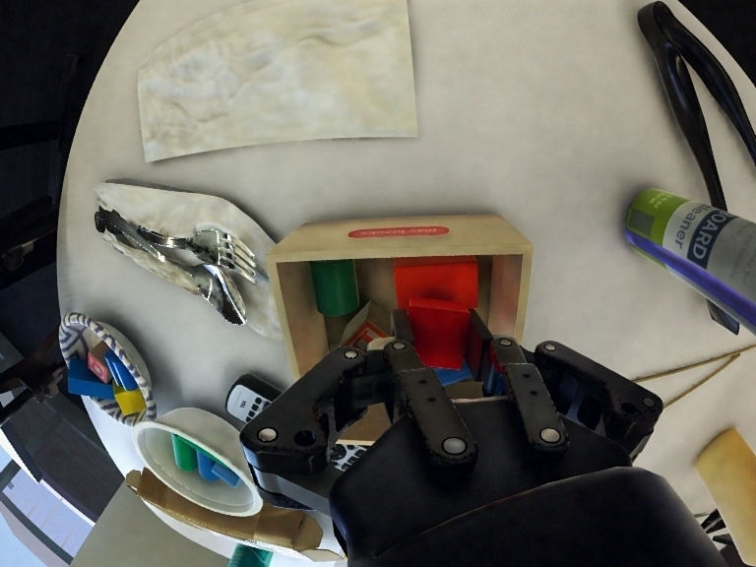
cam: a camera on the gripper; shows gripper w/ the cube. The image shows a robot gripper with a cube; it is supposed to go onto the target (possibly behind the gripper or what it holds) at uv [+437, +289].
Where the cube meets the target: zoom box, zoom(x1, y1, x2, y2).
zoom(360, 260, 510, 410)
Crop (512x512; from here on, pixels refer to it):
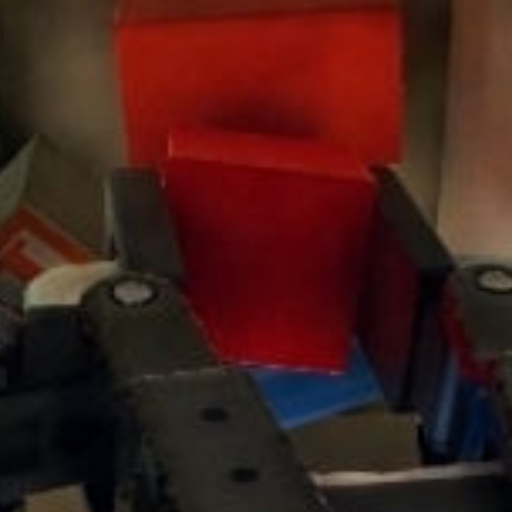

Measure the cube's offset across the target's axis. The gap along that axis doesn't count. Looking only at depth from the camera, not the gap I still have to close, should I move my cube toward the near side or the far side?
Toward the near side.

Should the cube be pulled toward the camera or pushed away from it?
pulled

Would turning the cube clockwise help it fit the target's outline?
No.

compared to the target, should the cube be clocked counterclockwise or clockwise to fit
counterclockwise

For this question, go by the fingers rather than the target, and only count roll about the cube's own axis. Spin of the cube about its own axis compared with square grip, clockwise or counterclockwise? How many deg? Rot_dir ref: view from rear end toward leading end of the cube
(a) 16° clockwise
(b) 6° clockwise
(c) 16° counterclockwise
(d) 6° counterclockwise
b

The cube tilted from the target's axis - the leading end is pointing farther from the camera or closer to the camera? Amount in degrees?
16° farther

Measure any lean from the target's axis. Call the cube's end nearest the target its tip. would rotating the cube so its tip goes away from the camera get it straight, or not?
no

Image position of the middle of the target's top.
x=263, y=100

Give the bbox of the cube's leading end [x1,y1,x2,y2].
[150, 122, 353, 312]

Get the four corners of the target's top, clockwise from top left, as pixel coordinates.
x=111, y=29, x=403, y=6, x=404, y=167, x=129, y=187

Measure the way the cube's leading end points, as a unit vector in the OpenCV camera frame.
[0.12, -0.12, 0.98]

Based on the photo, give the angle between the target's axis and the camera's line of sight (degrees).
25

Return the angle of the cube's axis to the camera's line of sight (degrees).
14

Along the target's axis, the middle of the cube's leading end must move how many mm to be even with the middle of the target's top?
10 mm

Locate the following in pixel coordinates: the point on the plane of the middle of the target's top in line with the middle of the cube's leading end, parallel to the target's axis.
x=248, y=190

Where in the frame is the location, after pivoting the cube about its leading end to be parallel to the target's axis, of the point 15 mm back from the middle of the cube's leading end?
x=255, y=268

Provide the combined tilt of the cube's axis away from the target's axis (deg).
16
